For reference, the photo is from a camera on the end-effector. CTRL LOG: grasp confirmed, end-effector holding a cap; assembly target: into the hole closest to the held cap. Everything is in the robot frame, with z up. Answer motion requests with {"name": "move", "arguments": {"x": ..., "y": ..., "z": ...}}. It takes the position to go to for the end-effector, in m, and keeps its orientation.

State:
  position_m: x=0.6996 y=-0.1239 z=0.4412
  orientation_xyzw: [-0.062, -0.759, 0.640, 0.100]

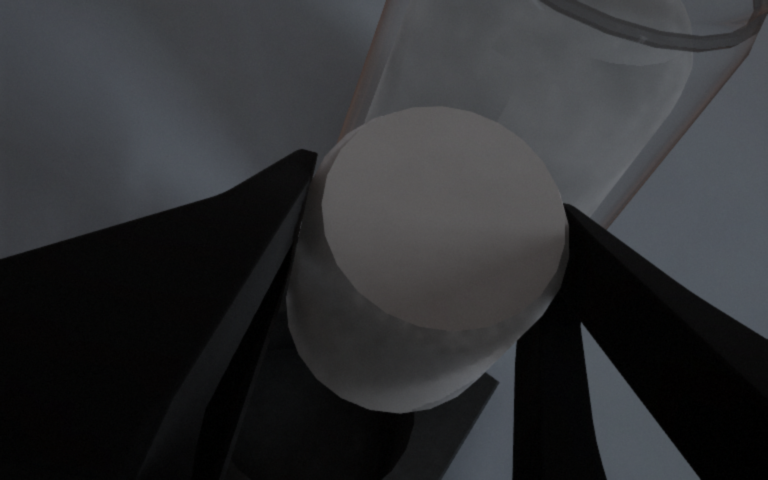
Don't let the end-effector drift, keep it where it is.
{"name": "move", "arguments": {"x": 0.6996, "y": -0.1239, "z": 0.4412}}
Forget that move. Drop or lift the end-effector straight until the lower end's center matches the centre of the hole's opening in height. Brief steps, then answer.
Now at x=0.6996 y=-0.1239 z=0.4412
Move by x=0.0000 y=0.0000 z=-0.0385
x: 0.6996 + 0.0000 = 0.6996
y: -0.1239 + 0.0000 = -0.1239
z: 0.4412 - 0.0385 = 0.4027
=> {"name": "move", "arguments": {"x": 0.6996, "y": -0.1239, "z": 0.4027}}
